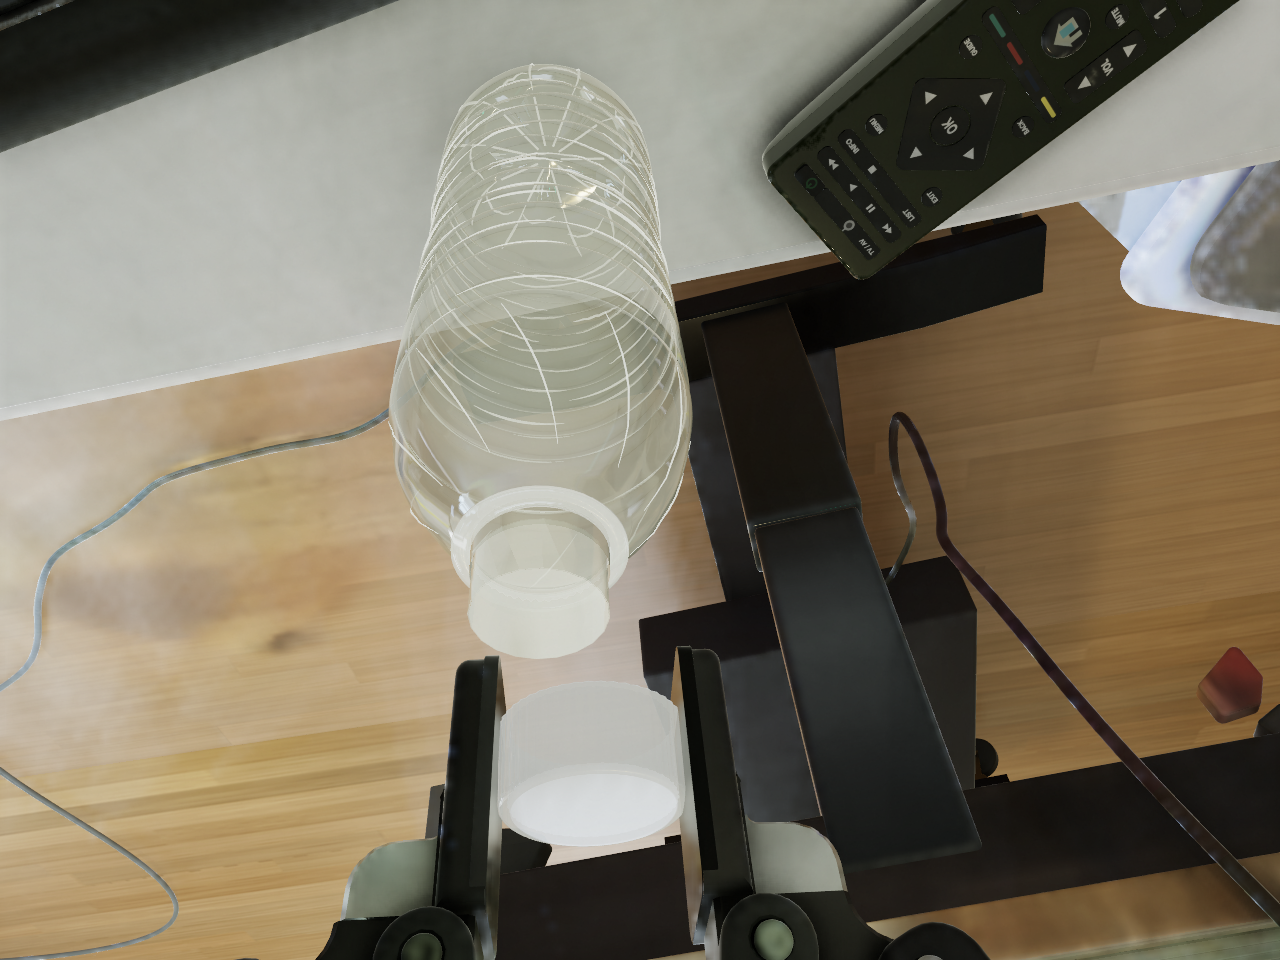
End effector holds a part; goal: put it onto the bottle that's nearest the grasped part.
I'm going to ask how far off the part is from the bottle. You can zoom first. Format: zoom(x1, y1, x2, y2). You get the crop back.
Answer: zoom(450, 480, 880, 910)
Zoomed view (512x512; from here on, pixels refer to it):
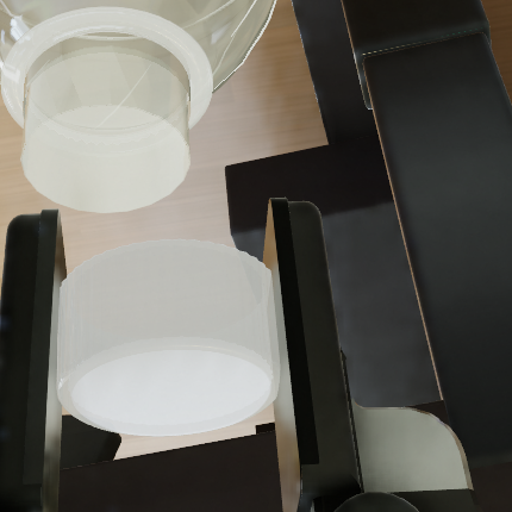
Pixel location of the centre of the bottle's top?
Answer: x=106, y=161
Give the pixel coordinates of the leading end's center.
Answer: x=168, y=295
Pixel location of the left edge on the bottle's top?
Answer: x=20, y=163
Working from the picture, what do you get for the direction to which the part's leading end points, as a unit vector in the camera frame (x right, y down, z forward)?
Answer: [-0.07, -0.73, 0.68]
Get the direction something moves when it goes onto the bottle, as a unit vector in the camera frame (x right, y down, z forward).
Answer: [-0.07, -0.67, 0.74]
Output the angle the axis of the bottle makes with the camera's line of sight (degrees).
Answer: 50 degrees
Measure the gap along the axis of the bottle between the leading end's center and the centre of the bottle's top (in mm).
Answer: 19 mm
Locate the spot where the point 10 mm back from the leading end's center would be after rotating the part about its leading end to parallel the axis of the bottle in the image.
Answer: x=170, y=364
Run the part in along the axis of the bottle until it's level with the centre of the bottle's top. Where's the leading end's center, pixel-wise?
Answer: x=164, y=182
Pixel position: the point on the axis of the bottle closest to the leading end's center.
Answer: x=104, y=276
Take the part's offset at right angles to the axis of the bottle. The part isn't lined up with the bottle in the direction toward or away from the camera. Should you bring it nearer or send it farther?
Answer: Nearer
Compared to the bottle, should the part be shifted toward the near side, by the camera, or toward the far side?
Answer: Toward the near side, 5 mm.
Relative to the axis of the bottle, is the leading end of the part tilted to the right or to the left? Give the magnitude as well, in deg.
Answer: 0 degrees
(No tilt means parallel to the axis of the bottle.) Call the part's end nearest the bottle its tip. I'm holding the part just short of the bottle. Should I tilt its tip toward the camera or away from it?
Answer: Away from the camera.
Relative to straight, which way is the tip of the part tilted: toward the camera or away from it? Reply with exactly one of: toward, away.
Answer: toward
